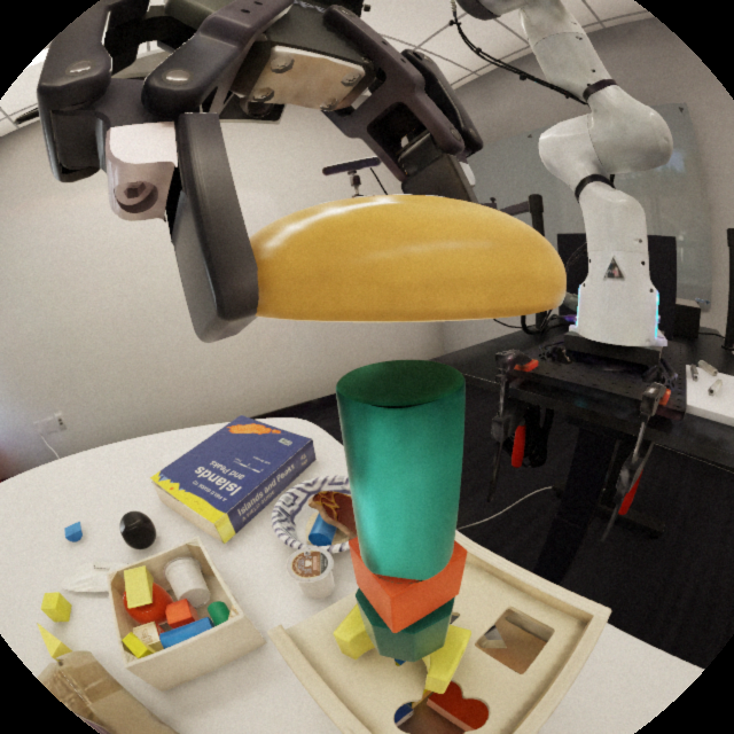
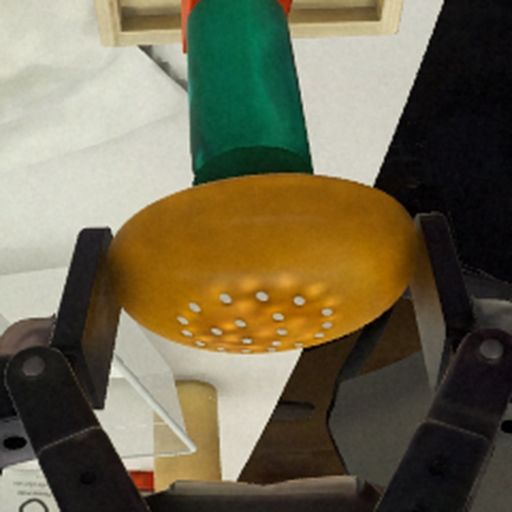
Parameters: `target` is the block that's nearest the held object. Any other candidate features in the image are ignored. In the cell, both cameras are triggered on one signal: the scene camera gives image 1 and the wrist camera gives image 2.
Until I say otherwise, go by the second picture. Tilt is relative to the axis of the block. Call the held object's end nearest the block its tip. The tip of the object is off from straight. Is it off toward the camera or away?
toward
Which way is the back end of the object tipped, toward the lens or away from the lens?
Away from the lens
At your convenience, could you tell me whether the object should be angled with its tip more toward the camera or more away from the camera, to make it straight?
Away
